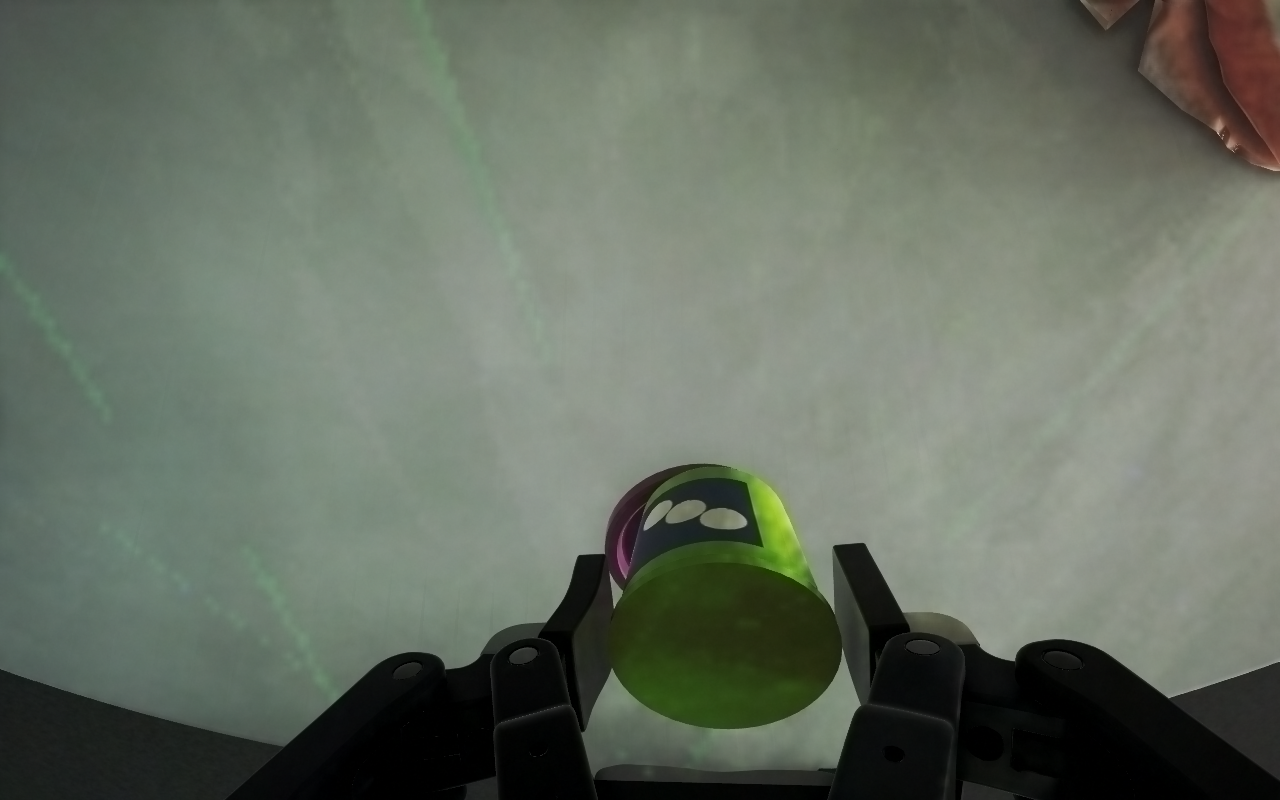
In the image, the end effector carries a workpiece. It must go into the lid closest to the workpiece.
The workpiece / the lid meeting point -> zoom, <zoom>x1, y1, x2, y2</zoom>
<zoom>570, 300, 960, 690</zoom>
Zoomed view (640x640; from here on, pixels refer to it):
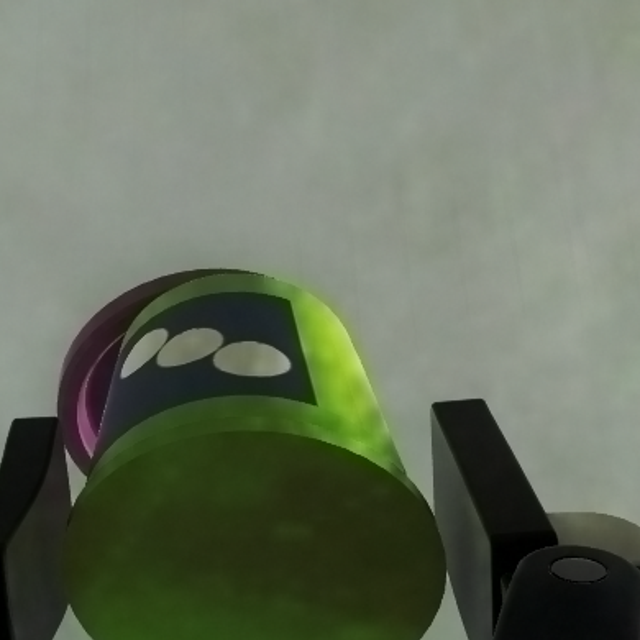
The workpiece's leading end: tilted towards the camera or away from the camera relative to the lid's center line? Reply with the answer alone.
away
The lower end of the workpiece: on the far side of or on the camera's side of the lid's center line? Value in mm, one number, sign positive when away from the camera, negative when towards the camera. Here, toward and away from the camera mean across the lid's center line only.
-10.5
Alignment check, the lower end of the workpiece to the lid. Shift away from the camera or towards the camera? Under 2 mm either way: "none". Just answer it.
away
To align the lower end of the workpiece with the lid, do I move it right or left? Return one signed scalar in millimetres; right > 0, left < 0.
-5.5
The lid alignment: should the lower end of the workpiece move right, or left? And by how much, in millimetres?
left, 5.5 mm
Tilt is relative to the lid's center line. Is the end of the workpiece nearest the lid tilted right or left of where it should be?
right
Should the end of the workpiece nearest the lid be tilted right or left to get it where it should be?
left
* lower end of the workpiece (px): [235, 364]
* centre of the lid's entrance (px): [207, 410]
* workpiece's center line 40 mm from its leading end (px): [236, 543]
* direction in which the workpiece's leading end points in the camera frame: [0.09, -0.42, 0.90]
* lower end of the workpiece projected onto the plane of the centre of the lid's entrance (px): [234, 356]
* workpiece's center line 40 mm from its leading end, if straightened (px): [263, 550]
